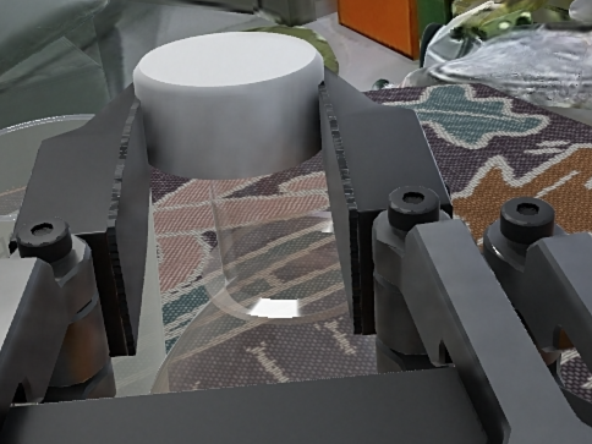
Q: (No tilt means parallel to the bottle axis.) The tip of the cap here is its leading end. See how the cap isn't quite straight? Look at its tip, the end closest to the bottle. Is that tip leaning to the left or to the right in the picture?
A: Left

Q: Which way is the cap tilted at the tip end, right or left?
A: Left

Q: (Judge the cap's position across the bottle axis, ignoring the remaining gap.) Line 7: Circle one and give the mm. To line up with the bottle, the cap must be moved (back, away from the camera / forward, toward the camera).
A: Back, away from the camera, 6 mm

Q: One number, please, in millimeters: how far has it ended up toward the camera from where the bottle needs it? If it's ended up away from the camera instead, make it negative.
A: +6 mm

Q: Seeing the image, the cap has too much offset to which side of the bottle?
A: The left

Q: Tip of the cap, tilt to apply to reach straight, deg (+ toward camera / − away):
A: -3°

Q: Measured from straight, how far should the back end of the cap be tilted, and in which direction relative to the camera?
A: 3°, toward the camera
